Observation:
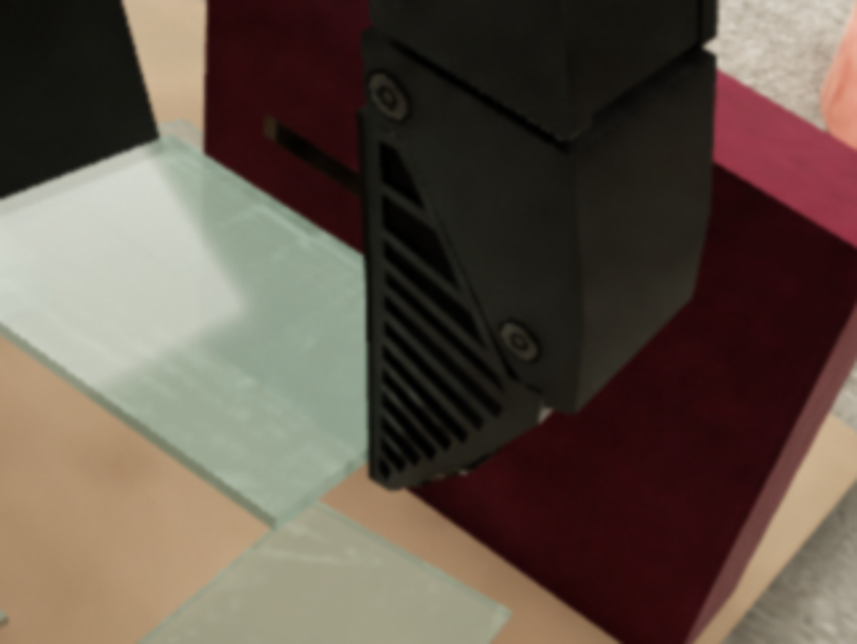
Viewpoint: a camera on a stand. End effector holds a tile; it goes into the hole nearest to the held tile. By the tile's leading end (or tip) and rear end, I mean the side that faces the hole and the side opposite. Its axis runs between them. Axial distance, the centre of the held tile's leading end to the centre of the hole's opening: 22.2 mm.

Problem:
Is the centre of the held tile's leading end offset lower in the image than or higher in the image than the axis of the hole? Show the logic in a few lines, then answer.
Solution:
Leading end at [331, 242], hole at [421, 227]
Gap along the axis ≈ 22.2 mm
Pushed straight in, it lands at [427, 203]
Its miss has a component of 20.2 px up in the image
Scale that way ≈ 5.61 px/mm
Offset = 20.2 / 5.61 = 3.6 mm
=> Higher

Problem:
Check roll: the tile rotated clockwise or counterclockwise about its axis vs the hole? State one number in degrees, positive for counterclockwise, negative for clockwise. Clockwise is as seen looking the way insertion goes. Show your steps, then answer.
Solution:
Across its leading end, its midline runs from [172, 140] to [502, 352]
Matched to the hole, that would run from [172, 138] to [502, 354]
So it's rolled about 1° counterclockwise
=> 1

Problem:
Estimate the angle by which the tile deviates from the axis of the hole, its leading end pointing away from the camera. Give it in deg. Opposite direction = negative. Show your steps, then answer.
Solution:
If it were straight, the tile would be seen about 54° from end-on
It's seen about 57° from end-on
Its rear end leans 57 - 54 = 3° away from the camera, so its leading end points towards the camera
=> -3

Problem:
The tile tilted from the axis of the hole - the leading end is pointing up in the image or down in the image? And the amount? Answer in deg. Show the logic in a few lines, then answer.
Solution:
Leading end at [331, 242]
30 mm back along its center line: [169, 329]
If it were straight, that would be at [166, 311]
The difference has a component of 17.8 px down in the image
At about 7.29 px/mm, that's 17.8 / 7.29 = 2.4 mm
Its rear end leans asin(2.4 / 30) = 5° that way, so its leading end points up in the image
=> Up, 5°

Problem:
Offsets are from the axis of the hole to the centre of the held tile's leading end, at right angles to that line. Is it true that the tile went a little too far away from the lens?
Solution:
No

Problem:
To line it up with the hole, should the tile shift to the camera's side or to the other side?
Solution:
the other side

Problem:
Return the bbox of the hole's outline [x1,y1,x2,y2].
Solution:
[275, 120, 580, 339]

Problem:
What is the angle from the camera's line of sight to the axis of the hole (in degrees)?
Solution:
49°

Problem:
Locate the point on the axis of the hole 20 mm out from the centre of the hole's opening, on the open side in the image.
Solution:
[337, 264]

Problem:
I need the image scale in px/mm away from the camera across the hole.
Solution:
3.6
